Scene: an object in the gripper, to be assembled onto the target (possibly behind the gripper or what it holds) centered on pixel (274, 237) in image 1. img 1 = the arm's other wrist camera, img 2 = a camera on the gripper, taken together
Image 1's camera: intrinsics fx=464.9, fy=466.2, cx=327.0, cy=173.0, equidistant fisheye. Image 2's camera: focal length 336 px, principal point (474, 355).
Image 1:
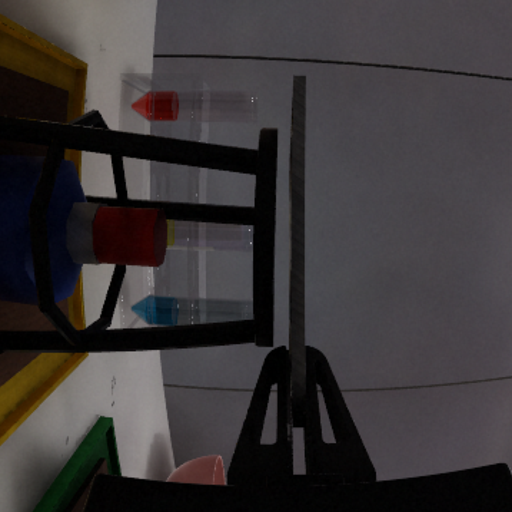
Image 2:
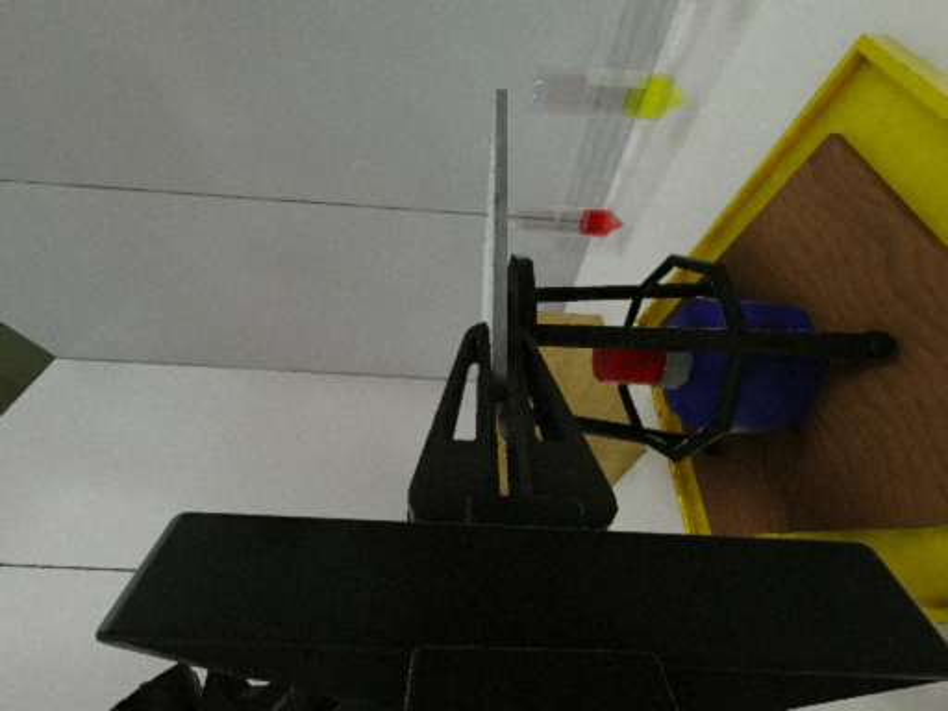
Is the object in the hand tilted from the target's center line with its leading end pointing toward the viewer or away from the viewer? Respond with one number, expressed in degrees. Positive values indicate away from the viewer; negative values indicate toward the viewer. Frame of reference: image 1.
1.2
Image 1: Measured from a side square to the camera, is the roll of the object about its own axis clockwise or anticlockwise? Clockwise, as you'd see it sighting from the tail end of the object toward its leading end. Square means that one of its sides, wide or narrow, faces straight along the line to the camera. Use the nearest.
clockwise
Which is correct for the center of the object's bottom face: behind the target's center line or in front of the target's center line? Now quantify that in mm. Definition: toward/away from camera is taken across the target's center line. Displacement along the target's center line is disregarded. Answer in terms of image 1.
behind, 22.1 mm
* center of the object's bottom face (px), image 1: (289, 254)
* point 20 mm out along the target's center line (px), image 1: (321, 238)
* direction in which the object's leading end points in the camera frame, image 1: [-1.00, -0.01, -0.09]
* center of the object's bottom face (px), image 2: (493, 302)
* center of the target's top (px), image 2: (505, 347)
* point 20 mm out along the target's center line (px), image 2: (466, 345)
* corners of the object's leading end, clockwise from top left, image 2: (507, 89), (507, 402), (485, 434), (488, 264)
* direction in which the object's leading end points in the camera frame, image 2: [1.00, 0.03, 0.01]
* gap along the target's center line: 7.1 mm
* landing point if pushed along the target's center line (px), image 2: (507, 303)
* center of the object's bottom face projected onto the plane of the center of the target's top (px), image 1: (274, 254)
